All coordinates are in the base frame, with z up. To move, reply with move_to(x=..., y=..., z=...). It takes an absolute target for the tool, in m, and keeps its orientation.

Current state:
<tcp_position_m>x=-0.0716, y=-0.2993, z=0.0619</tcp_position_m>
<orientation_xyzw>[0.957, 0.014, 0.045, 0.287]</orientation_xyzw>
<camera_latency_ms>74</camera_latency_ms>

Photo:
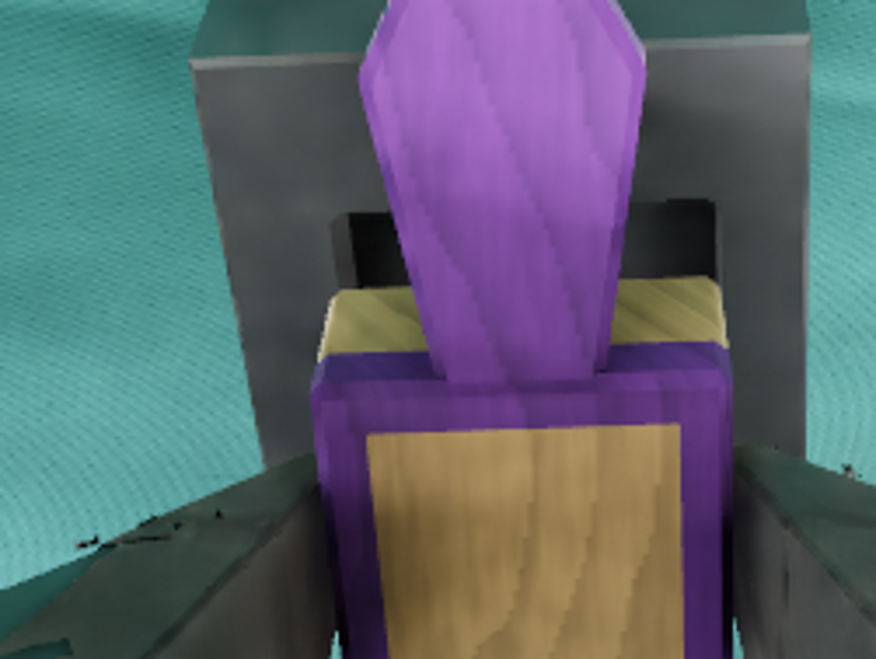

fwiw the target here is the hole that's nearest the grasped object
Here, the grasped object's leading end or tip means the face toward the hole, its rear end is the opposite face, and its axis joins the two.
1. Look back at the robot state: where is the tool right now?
x=-0.0716, y=-0.2993, z=0.0619
